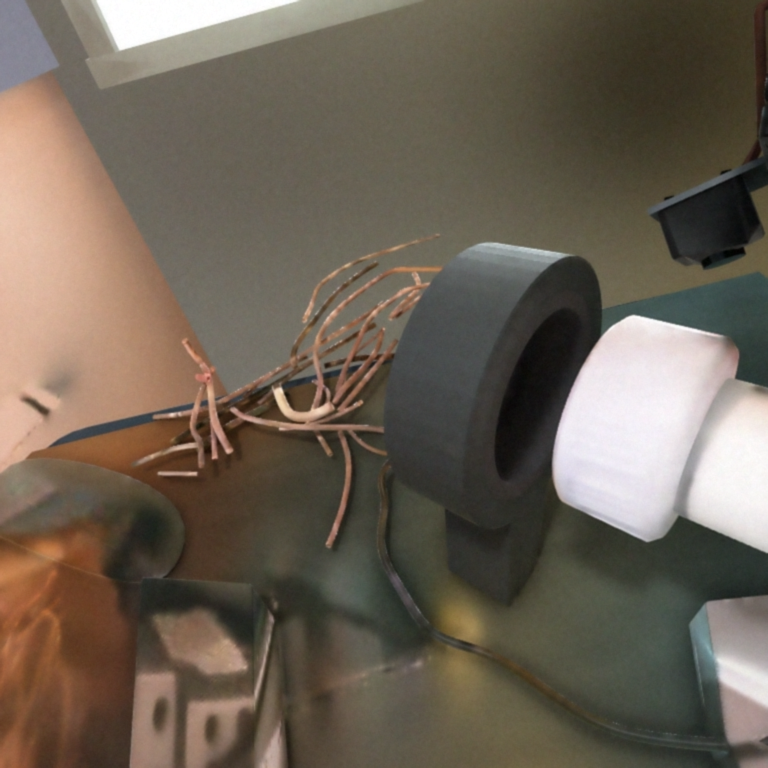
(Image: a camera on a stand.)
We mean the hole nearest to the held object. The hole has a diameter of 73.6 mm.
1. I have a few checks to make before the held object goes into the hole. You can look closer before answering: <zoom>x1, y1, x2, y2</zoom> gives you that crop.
<zoom>418, 200, 768, 550</zoom>
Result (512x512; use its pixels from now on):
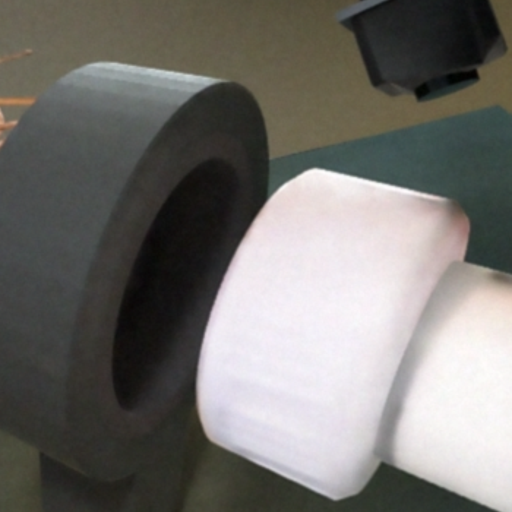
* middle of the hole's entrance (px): [183, 291]
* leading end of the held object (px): [260, 306]
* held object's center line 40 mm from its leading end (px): [434, 367]
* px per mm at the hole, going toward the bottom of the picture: 3.7
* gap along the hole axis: 21 mm
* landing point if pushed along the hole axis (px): [183, 281]

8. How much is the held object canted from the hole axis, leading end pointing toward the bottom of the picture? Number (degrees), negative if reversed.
-1.1

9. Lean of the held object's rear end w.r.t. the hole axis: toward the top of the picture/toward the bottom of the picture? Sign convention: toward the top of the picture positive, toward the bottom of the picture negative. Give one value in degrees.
-1.1

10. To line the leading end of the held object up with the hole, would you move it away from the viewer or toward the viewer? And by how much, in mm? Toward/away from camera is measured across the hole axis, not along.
away, 2 mm

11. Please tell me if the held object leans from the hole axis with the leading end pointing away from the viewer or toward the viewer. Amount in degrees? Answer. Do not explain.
away, 0.9 degrees
